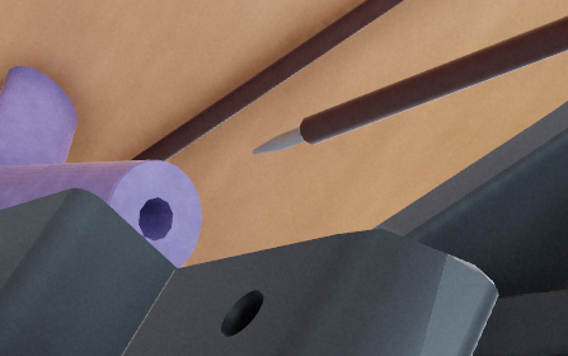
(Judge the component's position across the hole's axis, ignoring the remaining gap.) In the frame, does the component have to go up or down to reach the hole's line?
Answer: It has to go down in the frame.
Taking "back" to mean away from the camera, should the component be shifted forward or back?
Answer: forward
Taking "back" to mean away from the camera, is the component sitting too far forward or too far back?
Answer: too far back
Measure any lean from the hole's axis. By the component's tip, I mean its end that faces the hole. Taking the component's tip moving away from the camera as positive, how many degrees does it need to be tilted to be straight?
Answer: 3°
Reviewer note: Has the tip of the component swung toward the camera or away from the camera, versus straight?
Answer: The tip has swung 3° toward the camera.
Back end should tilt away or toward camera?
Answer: toward
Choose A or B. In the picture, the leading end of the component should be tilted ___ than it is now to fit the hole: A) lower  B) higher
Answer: B
